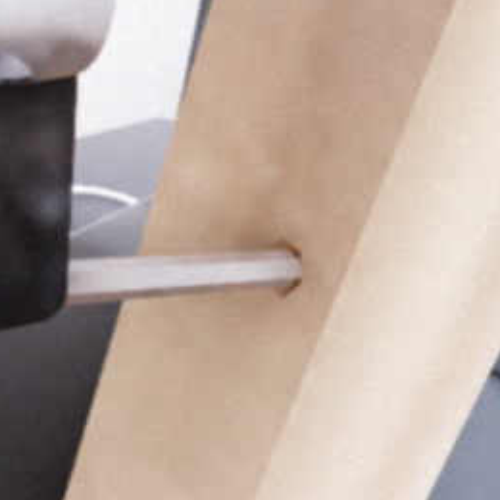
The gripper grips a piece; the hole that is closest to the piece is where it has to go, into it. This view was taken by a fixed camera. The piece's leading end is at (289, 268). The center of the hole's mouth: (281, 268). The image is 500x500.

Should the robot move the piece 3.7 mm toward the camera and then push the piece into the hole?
No. That move goes the wrong way. Tilt the piece's tail end 6° toward the camera, pivoting on its leading end. Shift the piece 3.7 mm away from the camera. Then push it straight in.
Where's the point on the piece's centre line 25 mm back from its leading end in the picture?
(98, 280)
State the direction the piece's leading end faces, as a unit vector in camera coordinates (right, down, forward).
[0.75, -0.05, 0.66]
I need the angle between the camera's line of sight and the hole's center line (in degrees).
45°
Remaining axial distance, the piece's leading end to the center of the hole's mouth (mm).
2.4 mm
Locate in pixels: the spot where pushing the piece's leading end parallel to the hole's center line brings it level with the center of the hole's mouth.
(302, 267)
